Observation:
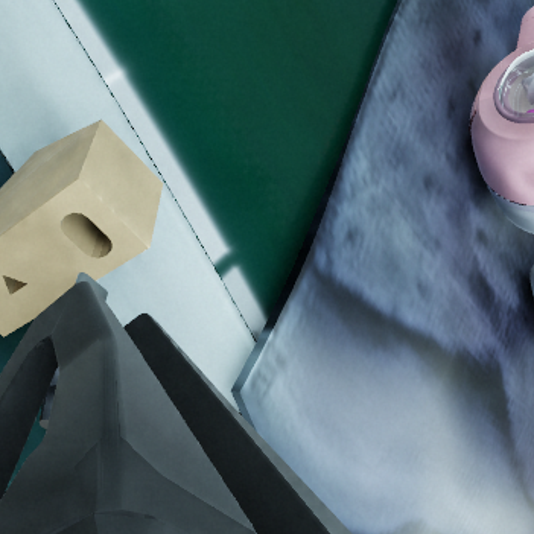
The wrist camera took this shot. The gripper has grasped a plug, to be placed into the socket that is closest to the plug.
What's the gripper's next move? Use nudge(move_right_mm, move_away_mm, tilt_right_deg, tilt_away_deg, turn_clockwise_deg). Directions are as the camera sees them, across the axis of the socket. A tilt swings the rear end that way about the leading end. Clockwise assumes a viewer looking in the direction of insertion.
nudge(-4.5, -3.7, 0, -9, 0)
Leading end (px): (93, 284)
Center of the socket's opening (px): (86, 235)
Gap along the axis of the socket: 10.1 mm
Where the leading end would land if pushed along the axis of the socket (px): (101, 254)
